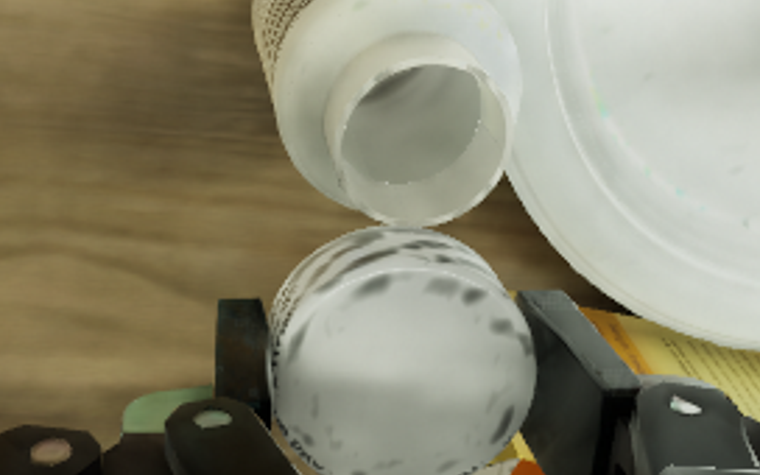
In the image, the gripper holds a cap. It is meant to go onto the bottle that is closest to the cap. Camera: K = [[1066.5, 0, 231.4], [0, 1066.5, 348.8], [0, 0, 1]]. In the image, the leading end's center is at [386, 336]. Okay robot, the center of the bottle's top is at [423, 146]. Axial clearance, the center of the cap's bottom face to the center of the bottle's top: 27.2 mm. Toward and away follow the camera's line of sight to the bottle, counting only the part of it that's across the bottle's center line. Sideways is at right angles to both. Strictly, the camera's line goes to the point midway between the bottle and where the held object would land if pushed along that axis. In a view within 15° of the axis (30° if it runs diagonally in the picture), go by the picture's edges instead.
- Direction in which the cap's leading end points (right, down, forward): [-0.02, -0.43, 0.90]
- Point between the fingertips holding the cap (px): [383, 344]
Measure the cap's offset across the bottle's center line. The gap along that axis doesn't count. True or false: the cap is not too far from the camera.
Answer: False
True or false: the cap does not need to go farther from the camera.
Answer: True
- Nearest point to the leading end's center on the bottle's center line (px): [462, 218]
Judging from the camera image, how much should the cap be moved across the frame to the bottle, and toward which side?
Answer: 17.5 mm toward the right
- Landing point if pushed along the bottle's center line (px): [358, 254]
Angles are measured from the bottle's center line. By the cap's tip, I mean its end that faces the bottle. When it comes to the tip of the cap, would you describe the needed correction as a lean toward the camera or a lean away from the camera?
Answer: Toward
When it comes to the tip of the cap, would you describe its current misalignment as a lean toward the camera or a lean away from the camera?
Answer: Away
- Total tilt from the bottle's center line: 9 degrees
